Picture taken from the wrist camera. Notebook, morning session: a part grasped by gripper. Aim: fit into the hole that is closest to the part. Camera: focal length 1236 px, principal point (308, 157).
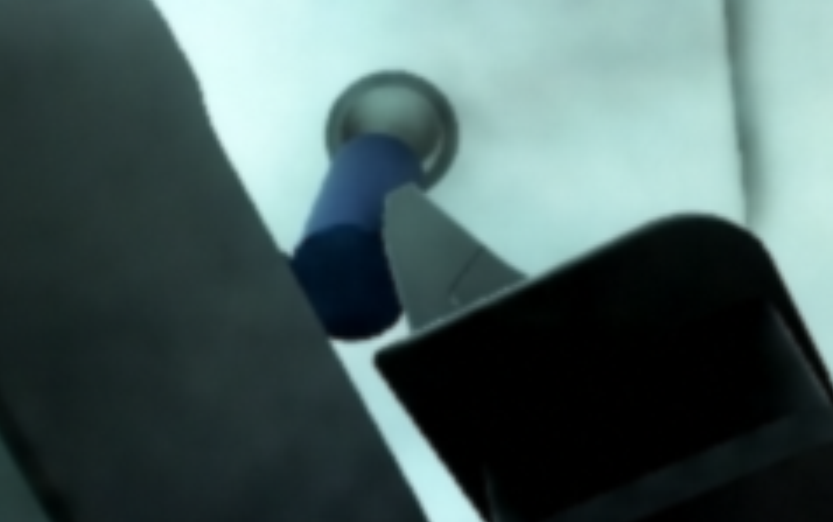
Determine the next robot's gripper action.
Tilt the part's rear end 3 degrees right, pivoting on its leading end. Move the part 2 mm right and 7 mm up in the image. Then slide it straight in.
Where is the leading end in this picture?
(376, 179)
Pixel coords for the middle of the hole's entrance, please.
(391, 136)
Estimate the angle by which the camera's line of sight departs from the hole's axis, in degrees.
14
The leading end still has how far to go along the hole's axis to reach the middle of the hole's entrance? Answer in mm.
Hard to tell from nearly end-on: about 0 to 21 mm. A look from the side would settle it.
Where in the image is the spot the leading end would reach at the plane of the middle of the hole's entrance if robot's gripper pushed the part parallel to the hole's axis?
(376, 174)
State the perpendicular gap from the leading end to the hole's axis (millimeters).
7
